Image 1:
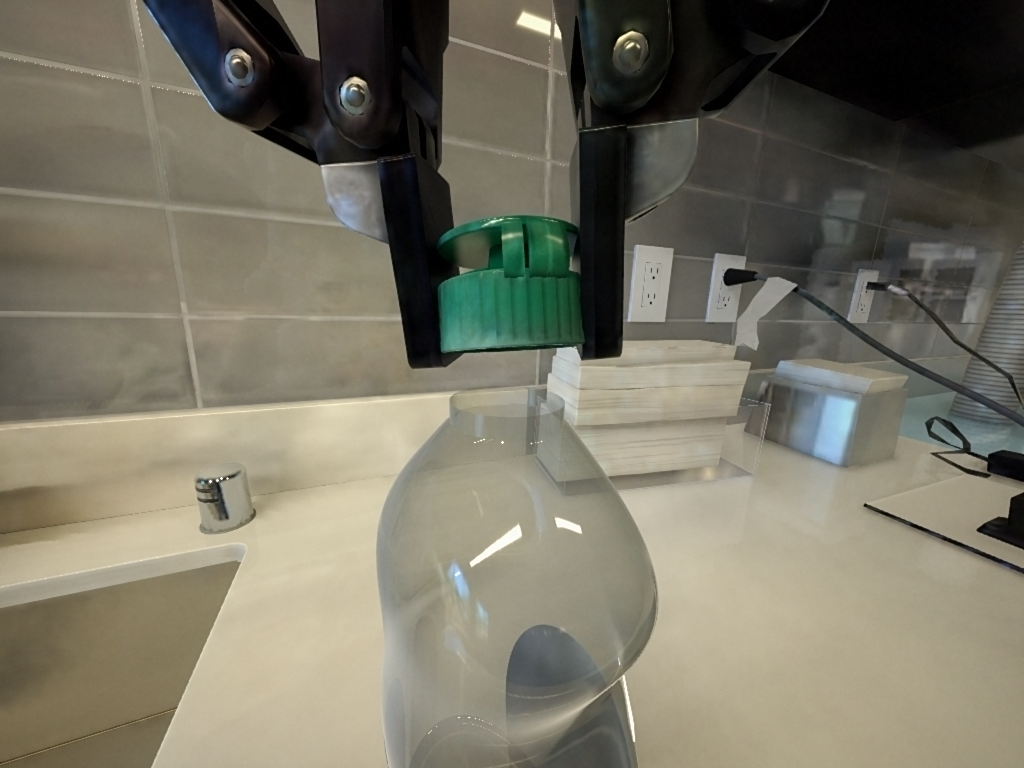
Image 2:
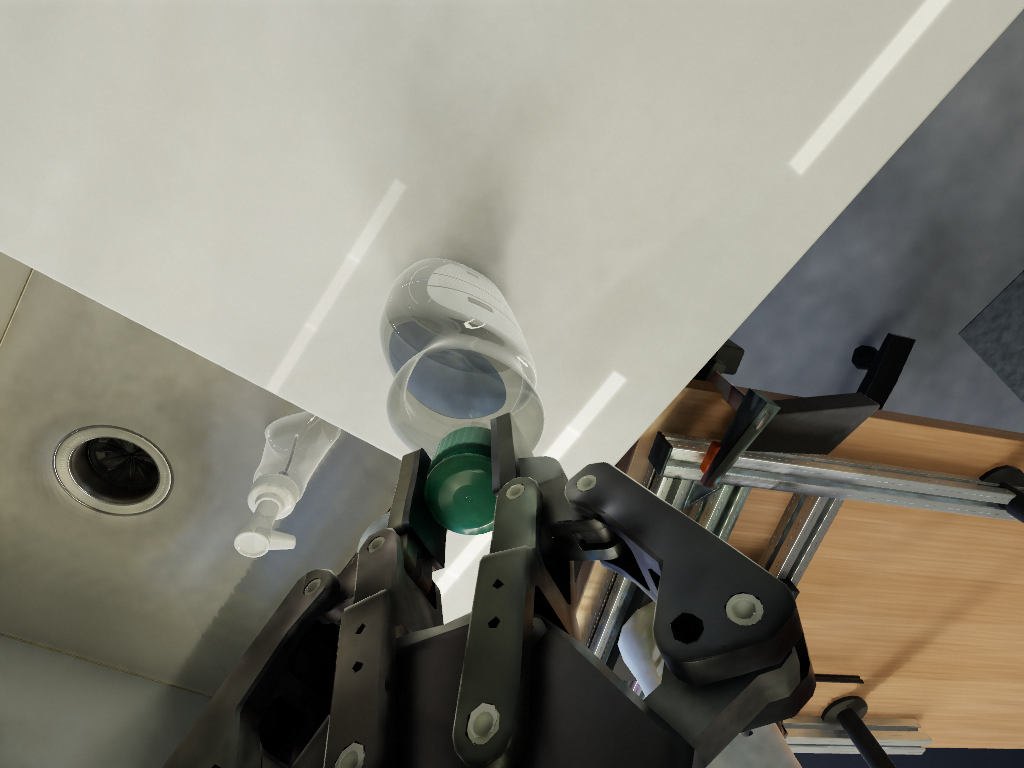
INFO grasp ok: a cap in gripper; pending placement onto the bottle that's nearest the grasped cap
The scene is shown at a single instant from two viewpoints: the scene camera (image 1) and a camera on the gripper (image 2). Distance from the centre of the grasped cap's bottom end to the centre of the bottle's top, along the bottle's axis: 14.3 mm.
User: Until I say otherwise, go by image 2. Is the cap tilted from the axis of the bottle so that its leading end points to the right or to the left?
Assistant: right

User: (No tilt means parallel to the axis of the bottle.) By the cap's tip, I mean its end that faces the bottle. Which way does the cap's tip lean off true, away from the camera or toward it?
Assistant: Away

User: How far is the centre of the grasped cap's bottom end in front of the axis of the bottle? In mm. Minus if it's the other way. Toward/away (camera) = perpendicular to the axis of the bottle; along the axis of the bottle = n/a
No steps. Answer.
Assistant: 2.0
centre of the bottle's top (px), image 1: (506, 419)
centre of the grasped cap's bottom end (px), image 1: (515, 349)
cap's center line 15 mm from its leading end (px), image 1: (511, 273)
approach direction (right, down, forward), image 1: [-0.03, 0.97, 0.23]
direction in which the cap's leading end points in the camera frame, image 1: [0.06, 1.00, 0.06]
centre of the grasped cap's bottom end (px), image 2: (475, 465)
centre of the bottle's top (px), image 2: (471, 448)
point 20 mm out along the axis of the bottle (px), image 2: (475, 480)
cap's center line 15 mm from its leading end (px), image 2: (471, 487)
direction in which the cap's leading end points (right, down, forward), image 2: [0.03, -0.33, 0.94]
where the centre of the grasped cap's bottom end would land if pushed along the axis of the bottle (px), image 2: (472, 444)
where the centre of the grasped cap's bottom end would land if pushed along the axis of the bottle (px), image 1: (513, 416)

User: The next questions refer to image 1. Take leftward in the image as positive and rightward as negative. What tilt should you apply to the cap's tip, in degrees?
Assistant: 5°

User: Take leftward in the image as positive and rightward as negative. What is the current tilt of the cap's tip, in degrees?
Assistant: -5°
